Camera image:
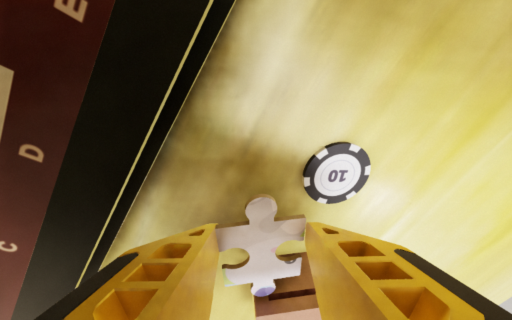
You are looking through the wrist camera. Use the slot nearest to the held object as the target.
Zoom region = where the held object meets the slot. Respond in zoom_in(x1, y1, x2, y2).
zoom_in(110, 60, 370, 320)
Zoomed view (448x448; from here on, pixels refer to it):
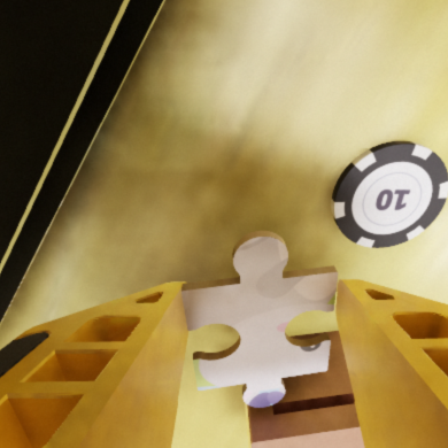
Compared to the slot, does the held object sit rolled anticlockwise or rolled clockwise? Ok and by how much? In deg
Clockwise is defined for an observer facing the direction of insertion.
anticlockwise, 1.3 degrees
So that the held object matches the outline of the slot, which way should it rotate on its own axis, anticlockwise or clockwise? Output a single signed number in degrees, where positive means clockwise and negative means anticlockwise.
+1.3
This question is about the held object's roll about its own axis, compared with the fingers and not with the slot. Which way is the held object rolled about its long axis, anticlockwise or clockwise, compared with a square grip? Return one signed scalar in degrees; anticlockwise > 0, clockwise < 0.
+7.3
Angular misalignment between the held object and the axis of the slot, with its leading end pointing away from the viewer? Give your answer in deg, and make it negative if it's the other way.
+1.2
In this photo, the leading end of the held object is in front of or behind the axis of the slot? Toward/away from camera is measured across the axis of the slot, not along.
in front
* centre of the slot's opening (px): [333, 401]
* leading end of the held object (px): [264, 403]
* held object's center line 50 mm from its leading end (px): [261, 294]
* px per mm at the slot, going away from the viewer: 3.0
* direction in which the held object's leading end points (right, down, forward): [0.03, 0.89, 0.45]
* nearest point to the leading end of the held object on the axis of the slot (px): [334, 395]
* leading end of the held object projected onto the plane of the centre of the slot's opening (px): [264, 408]
